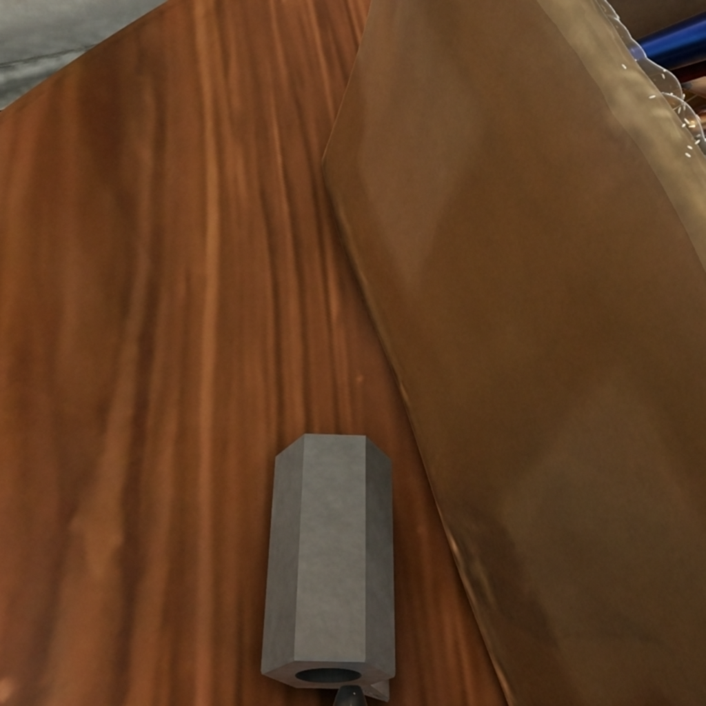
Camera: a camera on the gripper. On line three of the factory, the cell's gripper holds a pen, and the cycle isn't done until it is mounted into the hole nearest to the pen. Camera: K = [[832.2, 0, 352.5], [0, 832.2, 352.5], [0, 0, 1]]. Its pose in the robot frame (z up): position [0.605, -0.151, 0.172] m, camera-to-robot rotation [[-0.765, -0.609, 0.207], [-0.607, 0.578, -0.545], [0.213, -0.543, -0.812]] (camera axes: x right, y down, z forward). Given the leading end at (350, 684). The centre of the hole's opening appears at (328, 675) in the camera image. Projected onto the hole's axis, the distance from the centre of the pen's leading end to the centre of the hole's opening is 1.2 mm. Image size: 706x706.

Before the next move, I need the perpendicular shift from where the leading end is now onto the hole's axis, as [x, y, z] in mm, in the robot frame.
[3.3, 2.6, 0.8]
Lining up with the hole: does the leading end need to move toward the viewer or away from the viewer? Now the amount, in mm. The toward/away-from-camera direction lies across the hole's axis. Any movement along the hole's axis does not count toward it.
toward, 1.6 mm
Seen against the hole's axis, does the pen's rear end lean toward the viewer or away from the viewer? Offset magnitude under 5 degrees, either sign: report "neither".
away
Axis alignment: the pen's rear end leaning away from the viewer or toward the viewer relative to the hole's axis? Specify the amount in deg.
away, 14 degrees
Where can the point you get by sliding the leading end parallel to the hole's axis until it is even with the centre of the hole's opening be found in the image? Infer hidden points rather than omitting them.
(350, 678)
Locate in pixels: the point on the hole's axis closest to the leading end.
(328, 682)
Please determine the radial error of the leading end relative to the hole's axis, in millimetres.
4.3 mm
